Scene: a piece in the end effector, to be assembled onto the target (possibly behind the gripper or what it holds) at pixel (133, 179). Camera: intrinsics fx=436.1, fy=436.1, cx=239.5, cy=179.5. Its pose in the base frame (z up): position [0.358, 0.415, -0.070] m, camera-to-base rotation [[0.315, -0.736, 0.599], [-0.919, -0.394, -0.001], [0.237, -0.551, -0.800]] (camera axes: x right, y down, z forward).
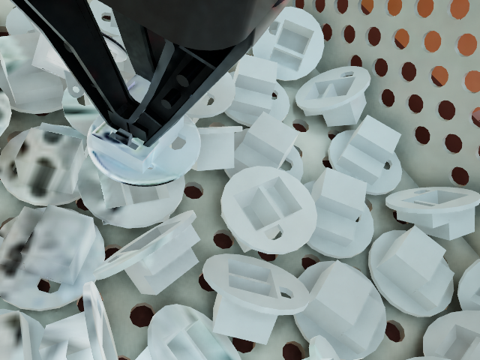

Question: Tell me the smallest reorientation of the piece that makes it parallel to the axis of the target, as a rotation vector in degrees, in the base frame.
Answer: [4, 0, 0]
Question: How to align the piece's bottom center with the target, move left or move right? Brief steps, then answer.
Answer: Bottom at (145, 144), target at (133, 179)
Gap along the axis ≈ 12.1 mm
Pushed straight on, it lands at (143, 167)
Its miss has a component of 8.9 px right
Scale that way ≈ 3.17 px/mm
Offset = 8.9 / 3.17 = 2.8 mm
Answer: left
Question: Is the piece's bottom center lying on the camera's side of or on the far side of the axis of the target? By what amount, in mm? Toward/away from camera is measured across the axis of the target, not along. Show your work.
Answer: Bottom at (145, 144), target at (133, 179)
Gap along the axis ≈ 12.1 mm
Pushed straight on, it lands at (143, 167)
Its miss has a component of 12.8 px away from the camera
Scale that way ≈ 2.54 px/mm
Offset = 12.8 / 2.54 = 5.0 mm
Answer: far side, 5.0 mm
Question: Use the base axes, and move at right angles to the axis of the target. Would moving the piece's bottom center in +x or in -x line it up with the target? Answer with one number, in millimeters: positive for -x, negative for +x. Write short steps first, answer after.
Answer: Move right ≈ -2.8 mm, along [0.38, -0.93, 0.00]
Move away from the camera ≈ -5.0 mm, along [0.93, 0.38, 0.00]
x: -2.8 × 0.38 + -5.0 × 0.93 = -5.7 mm
Answer: +5.7
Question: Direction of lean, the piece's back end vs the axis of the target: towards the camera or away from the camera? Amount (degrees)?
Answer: away, 1°
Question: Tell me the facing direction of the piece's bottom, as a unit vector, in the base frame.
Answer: [0.00, -0.07, -1.00]
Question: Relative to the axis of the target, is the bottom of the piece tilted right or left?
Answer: right
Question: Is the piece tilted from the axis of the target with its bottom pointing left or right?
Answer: right
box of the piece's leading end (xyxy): [88, 105, 199, 189]
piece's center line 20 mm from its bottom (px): (145, 96)
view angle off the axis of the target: 34°
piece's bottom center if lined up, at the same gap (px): (134, 156)
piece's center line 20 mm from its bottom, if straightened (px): (150, 98)
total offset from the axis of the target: 5.8 mm
